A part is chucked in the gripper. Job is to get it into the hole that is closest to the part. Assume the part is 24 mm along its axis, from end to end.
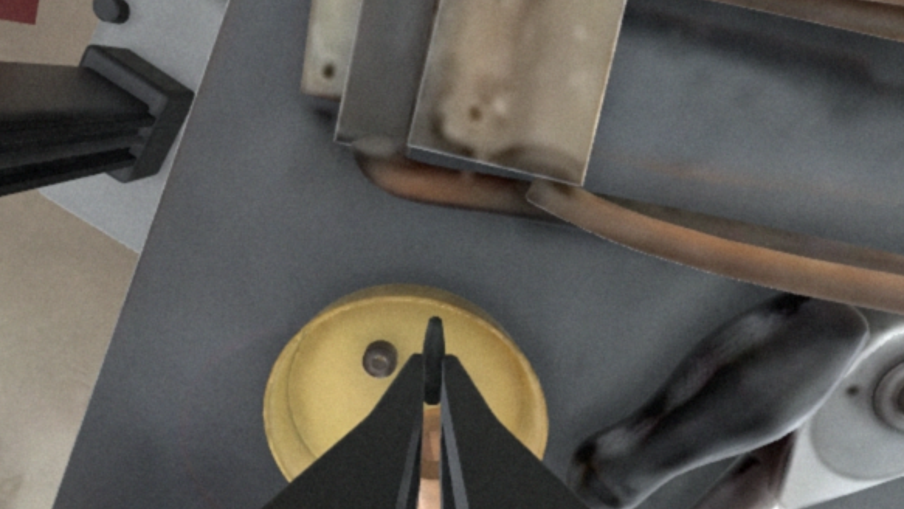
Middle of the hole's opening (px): (435, 445)

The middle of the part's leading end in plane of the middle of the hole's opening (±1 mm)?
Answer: No
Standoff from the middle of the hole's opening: 13.1 mm
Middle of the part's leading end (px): (432, 398)
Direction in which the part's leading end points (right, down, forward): [-0.02, 0.89, 0.46]

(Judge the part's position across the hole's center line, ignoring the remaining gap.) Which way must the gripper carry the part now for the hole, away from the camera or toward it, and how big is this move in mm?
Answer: Toward the camera, 2.9 mm.
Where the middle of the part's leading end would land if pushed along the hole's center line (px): (438, 434)
